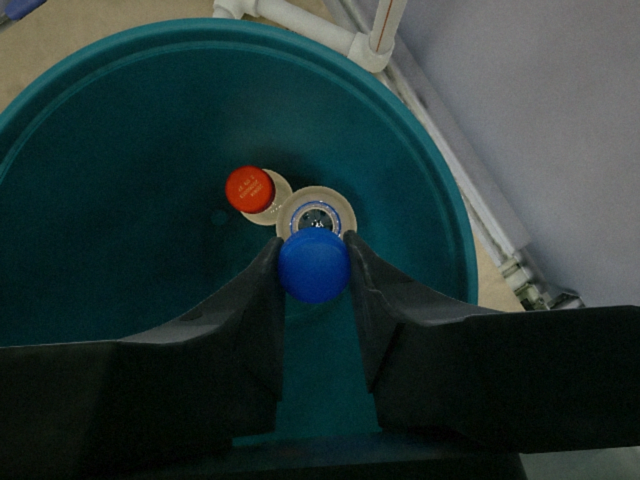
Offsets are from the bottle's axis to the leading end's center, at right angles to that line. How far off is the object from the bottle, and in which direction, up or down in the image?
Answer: 15.4 mm down
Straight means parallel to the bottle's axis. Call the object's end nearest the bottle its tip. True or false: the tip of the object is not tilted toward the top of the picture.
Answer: False
